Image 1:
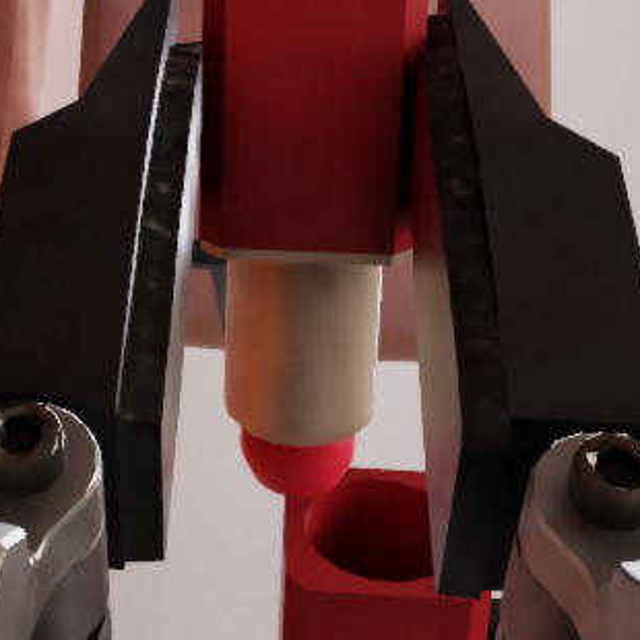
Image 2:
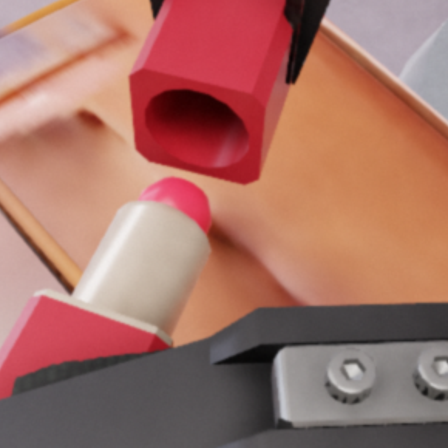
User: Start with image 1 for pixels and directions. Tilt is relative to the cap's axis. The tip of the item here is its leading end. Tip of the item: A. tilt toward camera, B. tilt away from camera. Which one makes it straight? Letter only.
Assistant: B
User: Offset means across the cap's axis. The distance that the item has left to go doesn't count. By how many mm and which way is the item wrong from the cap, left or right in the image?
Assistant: 9.3 mm left
